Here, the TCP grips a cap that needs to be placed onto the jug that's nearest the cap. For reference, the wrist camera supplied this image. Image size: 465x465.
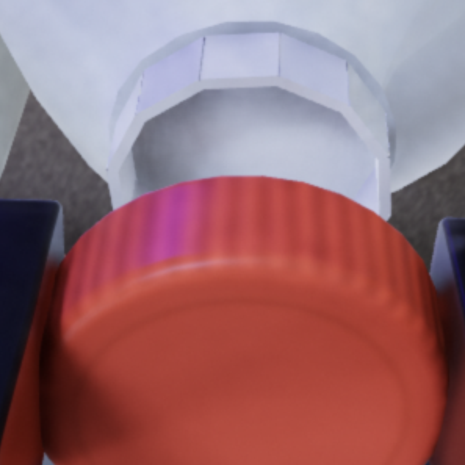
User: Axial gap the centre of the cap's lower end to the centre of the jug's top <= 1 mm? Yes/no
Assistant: No
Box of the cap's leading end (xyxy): [49, 167, 436, 446]
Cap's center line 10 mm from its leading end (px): [242, 395]
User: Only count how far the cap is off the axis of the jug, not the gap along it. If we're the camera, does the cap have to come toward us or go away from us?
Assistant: away from us
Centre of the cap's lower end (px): [244, 318]
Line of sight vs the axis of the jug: 40.0°
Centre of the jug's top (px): [249, 192]
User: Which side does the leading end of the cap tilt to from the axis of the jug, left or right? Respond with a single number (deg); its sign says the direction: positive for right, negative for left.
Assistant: -0.9
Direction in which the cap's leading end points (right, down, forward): [-0.03, -0.55, 0.84]
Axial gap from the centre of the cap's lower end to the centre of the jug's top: 22 mm
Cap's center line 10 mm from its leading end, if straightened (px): [240, 395]
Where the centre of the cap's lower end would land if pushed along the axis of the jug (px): [250, 180]
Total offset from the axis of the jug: 2 mm
